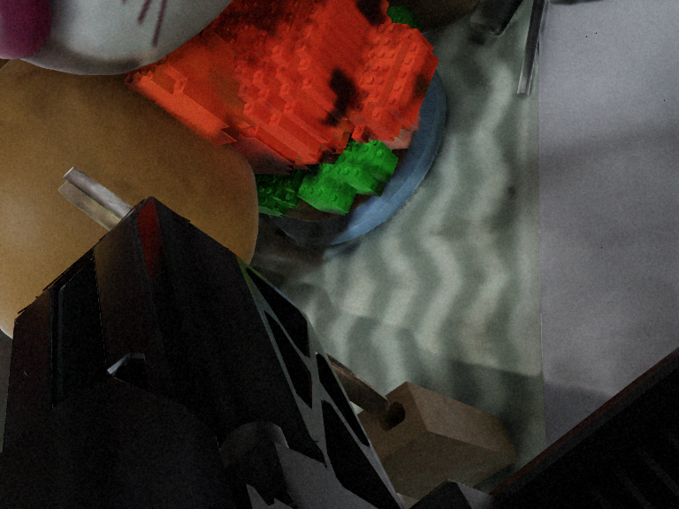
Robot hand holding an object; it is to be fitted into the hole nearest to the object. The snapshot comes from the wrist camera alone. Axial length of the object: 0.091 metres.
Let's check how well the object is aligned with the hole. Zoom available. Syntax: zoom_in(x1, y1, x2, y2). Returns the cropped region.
zoom_in(330, 350, 430, 450)
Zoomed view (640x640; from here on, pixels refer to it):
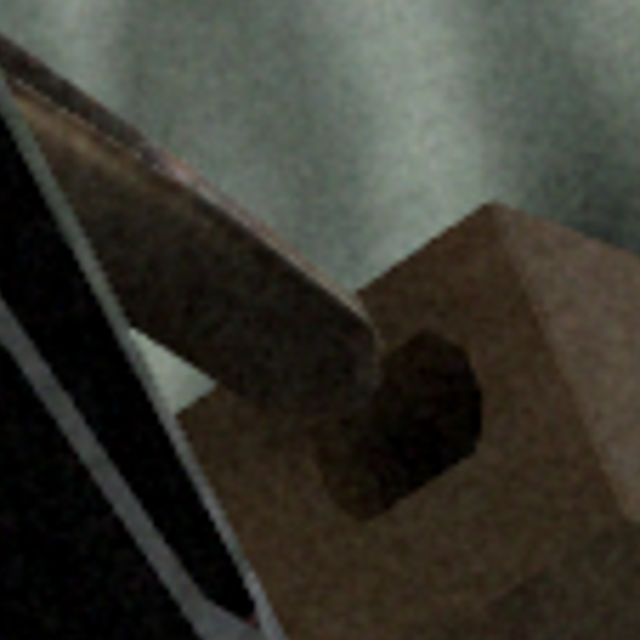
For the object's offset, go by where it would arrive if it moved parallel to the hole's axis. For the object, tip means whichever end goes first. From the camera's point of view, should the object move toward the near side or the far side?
Toward the near side.
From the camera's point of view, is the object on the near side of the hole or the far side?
The far side.
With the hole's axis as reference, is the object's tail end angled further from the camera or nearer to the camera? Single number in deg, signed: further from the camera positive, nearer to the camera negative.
9
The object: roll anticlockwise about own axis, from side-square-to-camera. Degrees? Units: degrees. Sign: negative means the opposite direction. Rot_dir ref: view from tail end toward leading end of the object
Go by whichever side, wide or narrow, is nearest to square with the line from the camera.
-31
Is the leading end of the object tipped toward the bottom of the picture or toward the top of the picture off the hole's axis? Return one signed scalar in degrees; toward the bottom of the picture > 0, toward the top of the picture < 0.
13
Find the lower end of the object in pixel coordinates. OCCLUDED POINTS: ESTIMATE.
(355, 389)
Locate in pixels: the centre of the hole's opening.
(397, 425)
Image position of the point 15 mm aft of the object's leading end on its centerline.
(112, 211)
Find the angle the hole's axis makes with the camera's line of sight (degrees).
34°
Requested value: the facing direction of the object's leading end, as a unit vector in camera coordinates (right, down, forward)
[0.63, 0.56, 0.54]
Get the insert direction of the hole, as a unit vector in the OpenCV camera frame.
[0.60, 0.35, 0.72]
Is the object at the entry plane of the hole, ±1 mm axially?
Yes
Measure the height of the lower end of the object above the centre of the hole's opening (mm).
0.4 mm
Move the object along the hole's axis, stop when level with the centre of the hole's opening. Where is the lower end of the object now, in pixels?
(361, 391)
